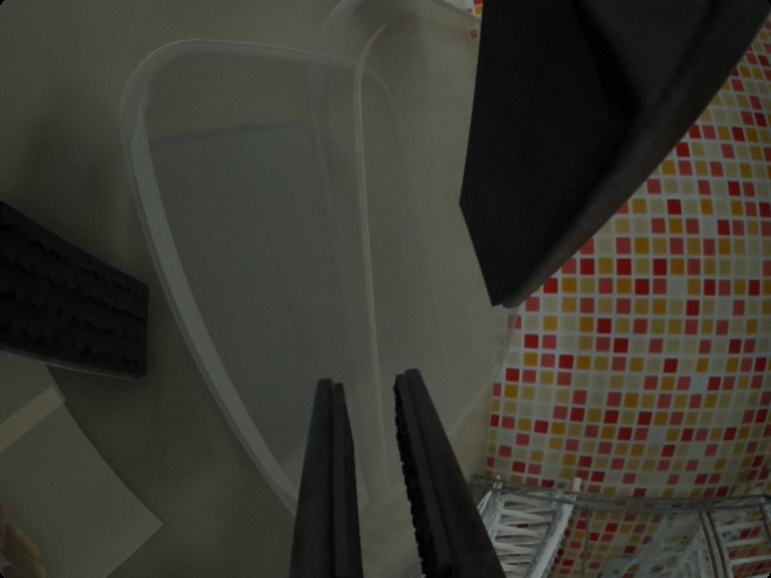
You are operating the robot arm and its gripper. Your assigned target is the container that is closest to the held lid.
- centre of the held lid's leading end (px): [469, 290]
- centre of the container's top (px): [355, 291]
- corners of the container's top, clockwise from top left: [112, 38], [387, 68], [449, 382], [329, 555]
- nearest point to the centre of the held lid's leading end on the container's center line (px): [444, 292]

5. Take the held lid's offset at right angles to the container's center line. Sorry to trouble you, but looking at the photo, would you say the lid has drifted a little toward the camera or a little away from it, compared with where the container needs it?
away

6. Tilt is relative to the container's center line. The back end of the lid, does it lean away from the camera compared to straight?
No

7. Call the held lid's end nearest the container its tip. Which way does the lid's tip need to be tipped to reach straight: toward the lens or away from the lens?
Toward the lens, by 3°.

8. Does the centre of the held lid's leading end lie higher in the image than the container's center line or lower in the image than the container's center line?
higher

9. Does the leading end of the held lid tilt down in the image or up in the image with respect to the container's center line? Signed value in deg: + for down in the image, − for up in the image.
-18

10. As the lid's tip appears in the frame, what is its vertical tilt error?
Tip tilted up

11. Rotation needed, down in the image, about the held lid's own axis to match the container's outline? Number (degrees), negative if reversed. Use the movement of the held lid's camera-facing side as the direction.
-3
